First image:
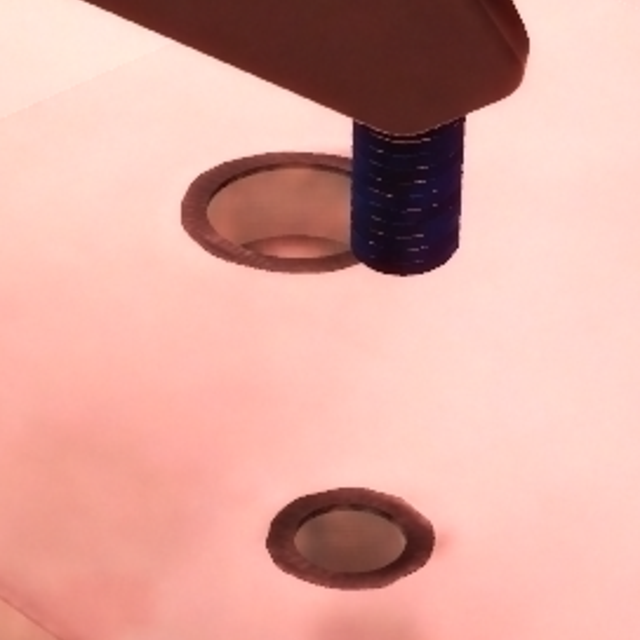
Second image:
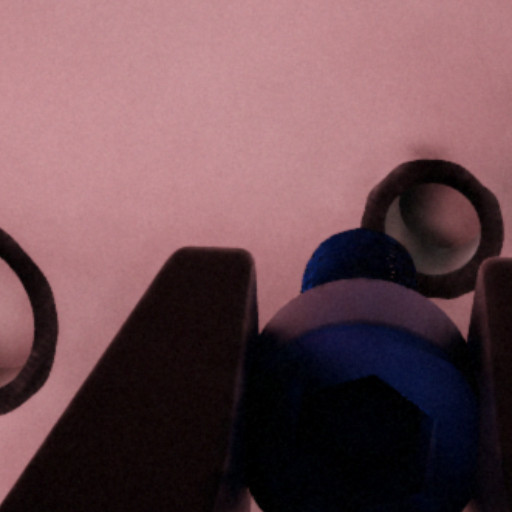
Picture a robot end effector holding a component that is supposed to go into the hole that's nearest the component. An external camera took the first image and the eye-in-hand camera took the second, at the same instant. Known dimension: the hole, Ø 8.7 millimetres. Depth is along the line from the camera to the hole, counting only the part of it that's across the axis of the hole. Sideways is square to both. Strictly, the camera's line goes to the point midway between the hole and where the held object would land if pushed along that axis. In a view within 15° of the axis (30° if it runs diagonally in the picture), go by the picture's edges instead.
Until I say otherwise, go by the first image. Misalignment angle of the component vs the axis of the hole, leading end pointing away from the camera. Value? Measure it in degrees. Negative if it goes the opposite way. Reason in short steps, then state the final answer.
If it were straight, the component would be seen about 58° from end-on
It's seen about 48° from end-on
Its tail end leans 58 - 48 = 10° nearer to the camera, so its leading end points further from the camera
Answer: 10
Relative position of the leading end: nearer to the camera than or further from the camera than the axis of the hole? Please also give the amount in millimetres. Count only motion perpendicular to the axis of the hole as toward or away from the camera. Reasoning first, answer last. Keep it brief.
The first image: leading end at x=404, y=242, hole at x=350, y=537
The second image: leading end at x=360, y=281, hole at x=431, y=230
Let g be the gap along the axis, d the offset away from the first image's camera, and s the offset to the right in the first image
s ≈ 3.4 mm
In the first image it looks 21.8 mm out along the axis: 0.79 g + 0.62 d - 0.01 s = 21.8
In the second image it looks -3.1 mm across the axis (right is positive): -0.88 d - 0.48 s = -3.1
Solving: g = 26.3 mm, d = 1.7 mm
Answer: further, 1.7 mm
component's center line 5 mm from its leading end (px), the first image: x=406, y=191
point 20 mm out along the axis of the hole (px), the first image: x=356, y=325
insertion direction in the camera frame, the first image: [0.00, 0.83, 0.55]
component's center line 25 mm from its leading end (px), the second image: x=360, y=421
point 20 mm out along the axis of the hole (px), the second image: x=401, y=298
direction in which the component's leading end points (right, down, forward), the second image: [0.05, -0.24, 0.97]
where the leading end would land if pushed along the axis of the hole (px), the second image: x=409, y=196
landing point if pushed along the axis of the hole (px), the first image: x=393, y=525
